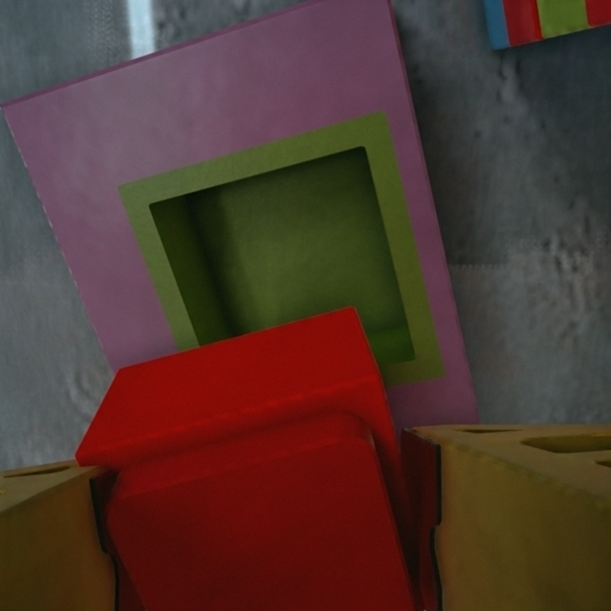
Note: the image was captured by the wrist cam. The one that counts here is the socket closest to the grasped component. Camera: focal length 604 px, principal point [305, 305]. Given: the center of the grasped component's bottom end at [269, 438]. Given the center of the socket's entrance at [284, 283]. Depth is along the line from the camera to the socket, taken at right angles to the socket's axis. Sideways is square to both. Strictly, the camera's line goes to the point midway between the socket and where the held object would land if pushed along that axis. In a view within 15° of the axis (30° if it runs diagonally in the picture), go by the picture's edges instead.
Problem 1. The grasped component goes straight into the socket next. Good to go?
No. Tilt the grasped component's rear end 10° to the left and 5° away from the viewer, pivoting on its leading end. Move the grasped component 6.7 mm to the left and 16.5 mm toward the viewer. Then slide it straight in.
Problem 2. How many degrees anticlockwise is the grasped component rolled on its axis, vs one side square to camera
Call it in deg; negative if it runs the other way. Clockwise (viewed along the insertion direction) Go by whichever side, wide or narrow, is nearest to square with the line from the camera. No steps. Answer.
16
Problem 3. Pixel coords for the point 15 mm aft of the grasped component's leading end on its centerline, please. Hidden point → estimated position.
[269, 512]
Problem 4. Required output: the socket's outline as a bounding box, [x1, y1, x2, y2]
[147, 144, 416, 396]
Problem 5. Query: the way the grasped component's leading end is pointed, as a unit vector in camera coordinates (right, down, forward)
[-0.06, -0.35, 0.93]
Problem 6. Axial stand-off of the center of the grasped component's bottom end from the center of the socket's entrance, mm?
13.6 mm
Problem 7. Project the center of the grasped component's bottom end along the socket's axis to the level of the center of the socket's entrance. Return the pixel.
[286, 390]
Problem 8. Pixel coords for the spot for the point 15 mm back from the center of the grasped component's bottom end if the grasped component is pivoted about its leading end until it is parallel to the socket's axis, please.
[242, 512]
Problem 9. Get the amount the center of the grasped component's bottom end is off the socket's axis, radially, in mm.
17.8
